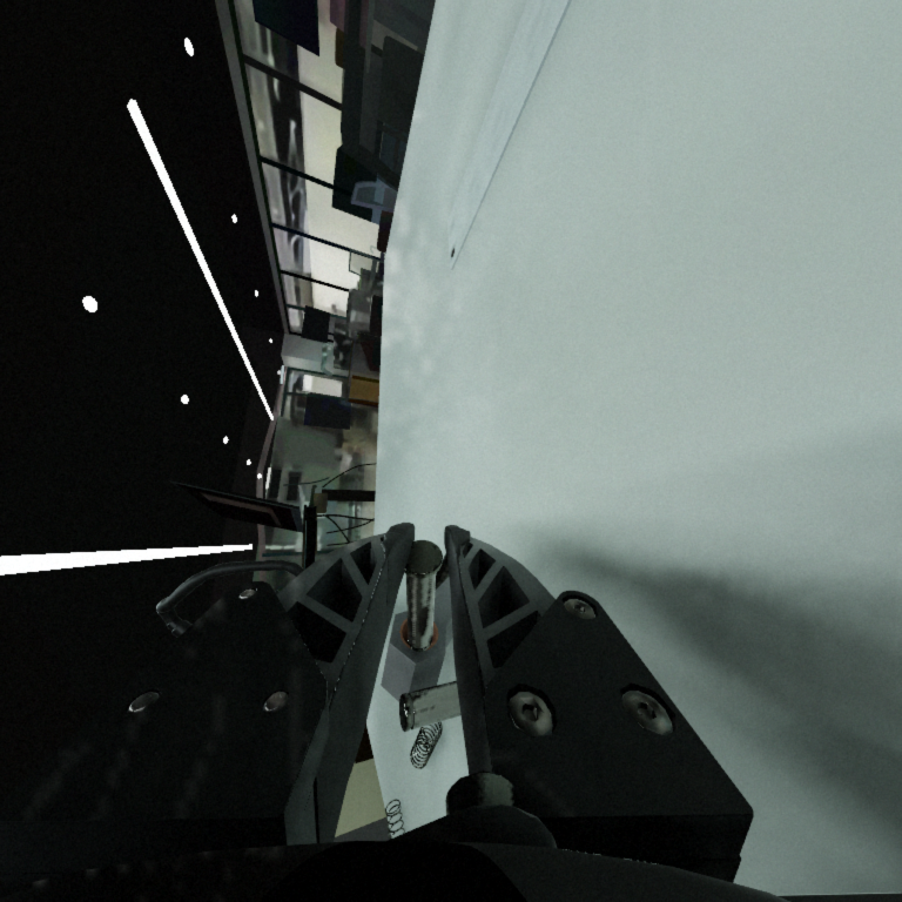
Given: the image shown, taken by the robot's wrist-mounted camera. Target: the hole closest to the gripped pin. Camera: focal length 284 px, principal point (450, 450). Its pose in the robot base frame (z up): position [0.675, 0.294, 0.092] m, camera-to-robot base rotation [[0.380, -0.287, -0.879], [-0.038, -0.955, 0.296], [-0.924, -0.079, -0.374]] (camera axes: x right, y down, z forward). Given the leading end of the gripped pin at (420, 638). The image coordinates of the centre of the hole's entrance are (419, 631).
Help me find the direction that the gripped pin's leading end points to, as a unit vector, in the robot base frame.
[-0.71, -0.68, -0.20]
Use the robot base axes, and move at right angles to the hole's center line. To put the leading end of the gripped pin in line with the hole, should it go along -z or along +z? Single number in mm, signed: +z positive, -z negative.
-1.8
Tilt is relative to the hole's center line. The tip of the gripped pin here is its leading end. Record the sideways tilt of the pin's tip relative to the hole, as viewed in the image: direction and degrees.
Right, 7°
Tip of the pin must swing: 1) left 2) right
1
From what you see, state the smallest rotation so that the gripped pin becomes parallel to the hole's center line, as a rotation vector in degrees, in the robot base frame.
[-9, 7, 8]
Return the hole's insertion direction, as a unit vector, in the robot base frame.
[-0.61, -0.79, 0.00]
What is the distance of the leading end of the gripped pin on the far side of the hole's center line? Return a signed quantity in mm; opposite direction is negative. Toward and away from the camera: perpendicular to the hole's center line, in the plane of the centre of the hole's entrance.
-6.7
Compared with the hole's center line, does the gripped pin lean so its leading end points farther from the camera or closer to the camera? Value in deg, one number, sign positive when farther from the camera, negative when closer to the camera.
12
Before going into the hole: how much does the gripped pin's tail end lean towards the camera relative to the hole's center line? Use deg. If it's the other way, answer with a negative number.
12
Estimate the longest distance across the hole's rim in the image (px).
35 px
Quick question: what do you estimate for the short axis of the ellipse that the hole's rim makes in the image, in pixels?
32 px
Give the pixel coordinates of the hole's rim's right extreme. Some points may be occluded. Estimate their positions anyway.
(436, 636)
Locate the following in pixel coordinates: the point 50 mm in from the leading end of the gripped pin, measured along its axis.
(421, 570)
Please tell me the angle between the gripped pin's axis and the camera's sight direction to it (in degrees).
27°
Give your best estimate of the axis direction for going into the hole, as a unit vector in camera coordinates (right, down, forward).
[-0.20, 0.93, 0.30]
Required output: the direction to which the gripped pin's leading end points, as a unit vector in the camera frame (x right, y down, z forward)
[-0.06, 0.87, 0.49]
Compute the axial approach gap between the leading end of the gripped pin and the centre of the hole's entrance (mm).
4.0 mm
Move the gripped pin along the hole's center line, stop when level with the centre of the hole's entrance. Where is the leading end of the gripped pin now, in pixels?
(418, 644)
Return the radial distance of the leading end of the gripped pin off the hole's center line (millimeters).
6.9 mm
